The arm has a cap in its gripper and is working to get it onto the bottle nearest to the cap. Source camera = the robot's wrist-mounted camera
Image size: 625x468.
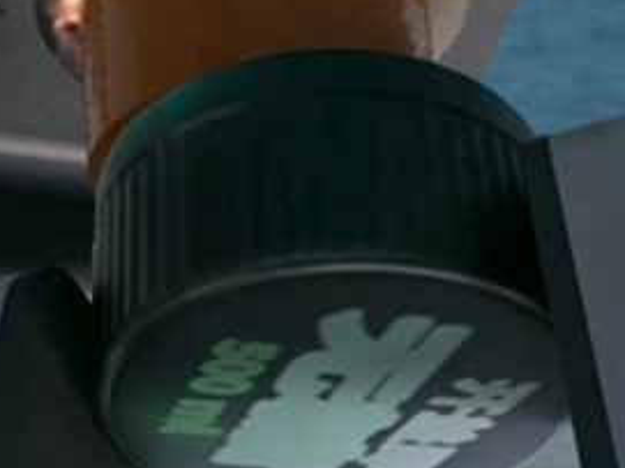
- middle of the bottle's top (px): (267, 175)
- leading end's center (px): (323, 206)
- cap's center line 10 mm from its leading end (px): (330, 328)
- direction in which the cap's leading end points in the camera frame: [-0.03, -0.75, 0.66]
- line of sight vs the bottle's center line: 60°
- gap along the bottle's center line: 3.0 mm
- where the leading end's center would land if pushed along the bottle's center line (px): (321, 168)
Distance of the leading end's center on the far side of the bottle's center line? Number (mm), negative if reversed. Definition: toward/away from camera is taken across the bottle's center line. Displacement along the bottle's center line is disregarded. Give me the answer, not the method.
-0.5
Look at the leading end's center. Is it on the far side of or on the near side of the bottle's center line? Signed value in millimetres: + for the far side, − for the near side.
-0.5
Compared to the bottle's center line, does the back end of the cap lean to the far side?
no
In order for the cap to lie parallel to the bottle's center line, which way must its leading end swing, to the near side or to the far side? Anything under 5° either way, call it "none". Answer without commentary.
near side
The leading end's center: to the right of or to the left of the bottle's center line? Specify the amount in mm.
right, 3.7 mm
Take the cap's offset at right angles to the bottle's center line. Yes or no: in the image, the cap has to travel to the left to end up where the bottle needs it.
Yes
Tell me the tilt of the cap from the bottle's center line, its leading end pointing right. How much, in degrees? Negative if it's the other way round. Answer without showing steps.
1
